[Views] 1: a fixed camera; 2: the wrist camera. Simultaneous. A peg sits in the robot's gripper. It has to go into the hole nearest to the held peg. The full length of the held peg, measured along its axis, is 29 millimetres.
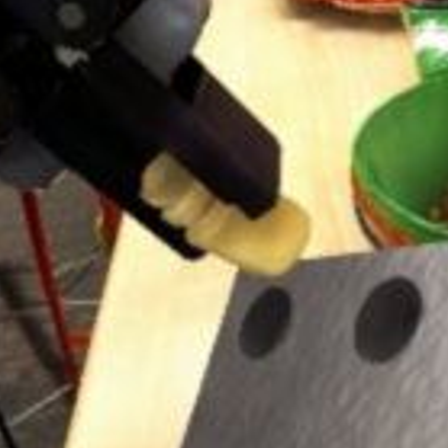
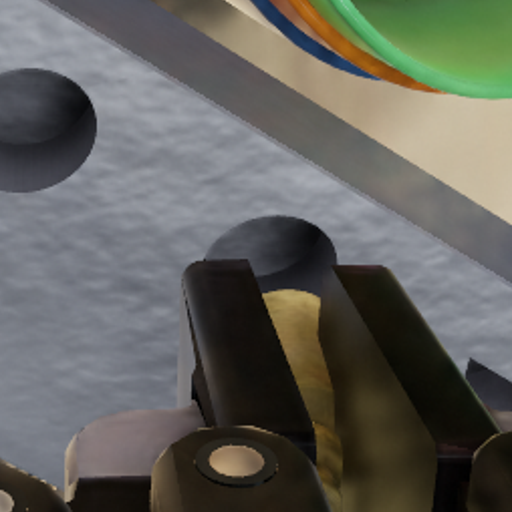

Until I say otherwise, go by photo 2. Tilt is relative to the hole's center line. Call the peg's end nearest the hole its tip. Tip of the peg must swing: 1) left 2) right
1
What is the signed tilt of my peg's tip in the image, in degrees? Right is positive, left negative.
3°
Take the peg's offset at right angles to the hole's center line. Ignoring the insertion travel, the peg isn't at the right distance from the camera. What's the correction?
Move it farther from the camera.
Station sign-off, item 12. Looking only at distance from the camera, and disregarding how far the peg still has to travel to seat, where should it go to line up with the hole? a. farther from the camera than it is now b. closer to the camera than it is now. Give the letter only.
a
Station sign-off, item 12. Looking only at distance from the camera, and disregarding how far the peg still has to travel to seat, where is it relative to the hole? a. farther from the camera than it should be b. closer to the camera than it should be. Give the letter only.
b
